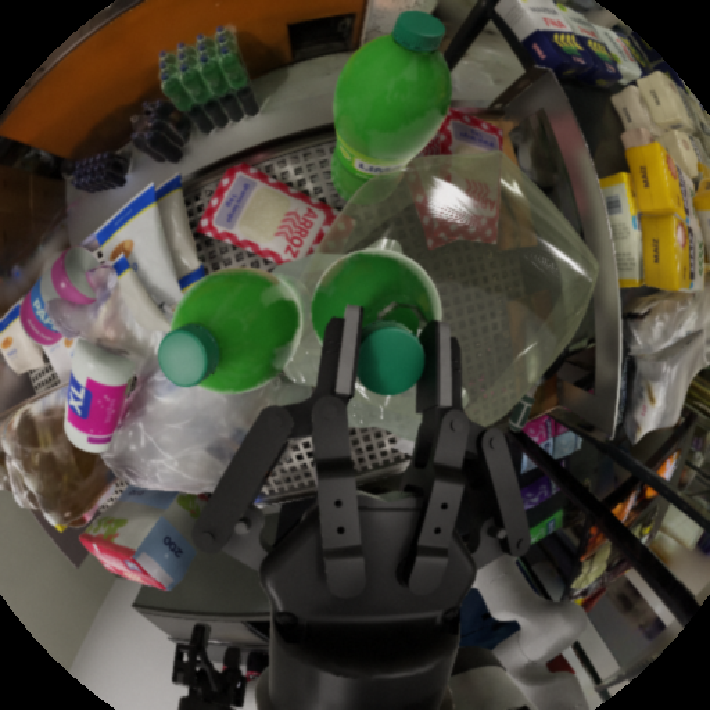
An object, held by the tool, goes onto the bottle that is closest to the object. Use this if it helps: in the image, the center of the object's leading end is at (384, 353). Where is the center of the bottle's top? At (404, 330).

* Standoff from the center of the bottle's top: 4.9 mm
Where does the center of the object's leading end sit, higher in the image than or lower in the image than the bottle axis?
Lower
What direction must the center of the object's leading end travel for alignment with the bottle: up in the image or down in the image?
Up
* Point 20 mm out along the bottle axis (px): (416, 337)
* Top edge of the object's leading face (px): (385, 319)
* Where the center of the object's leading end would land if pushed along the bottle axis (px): (382, 350)
